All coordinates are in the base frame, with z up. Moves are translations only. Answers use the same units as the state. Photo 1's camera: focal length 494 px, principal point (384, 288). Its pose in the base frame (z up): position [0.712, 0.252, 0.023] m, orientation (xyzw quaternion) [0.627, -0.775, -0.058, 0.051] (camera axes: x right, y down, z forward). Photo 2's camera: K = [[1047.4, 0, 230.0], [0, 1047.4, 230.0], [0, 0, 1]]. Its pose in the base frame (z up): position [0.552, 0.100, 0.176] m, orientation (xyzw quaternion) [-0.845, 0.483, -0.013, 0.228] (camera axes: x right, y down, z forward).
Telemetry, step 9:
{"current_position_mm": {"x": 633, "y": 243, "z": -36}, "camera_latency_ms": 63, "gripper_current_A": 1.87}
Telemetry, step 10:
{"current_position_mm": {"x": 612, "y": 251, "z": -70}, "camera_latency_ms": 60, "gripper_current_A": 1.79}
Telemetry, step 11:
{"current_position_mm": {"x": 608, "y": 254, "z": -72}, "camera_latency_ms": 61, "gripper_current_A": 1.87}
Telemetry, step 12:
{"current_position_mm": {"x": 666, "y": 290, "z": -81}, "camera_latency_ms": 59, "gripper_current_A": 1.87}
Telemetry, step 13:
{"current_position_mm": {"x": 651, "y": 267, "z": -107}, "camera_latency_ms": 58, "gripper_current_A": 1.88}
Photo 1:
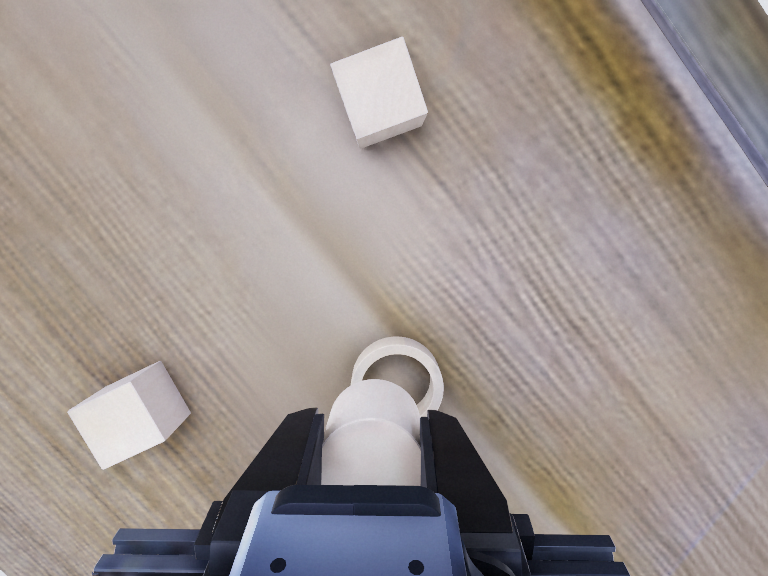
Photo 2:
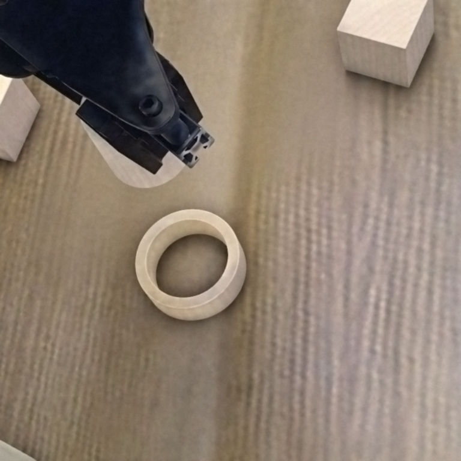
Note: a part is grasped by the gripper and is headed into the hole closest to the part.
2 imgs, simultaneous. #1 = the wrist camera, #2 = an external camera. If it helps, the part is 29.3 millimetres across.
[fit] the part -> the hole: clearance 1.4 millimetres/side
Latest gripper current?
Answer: 1.88 A

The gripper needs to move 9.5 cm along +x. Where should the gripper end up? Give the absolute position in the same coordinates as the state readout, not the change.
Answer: {"x": 746, "y": 267, "z": -107}

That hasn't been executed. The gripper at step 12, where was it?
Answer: {"x": 666, "y": 290, "z": -81}

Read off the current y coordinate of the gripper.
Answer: 267
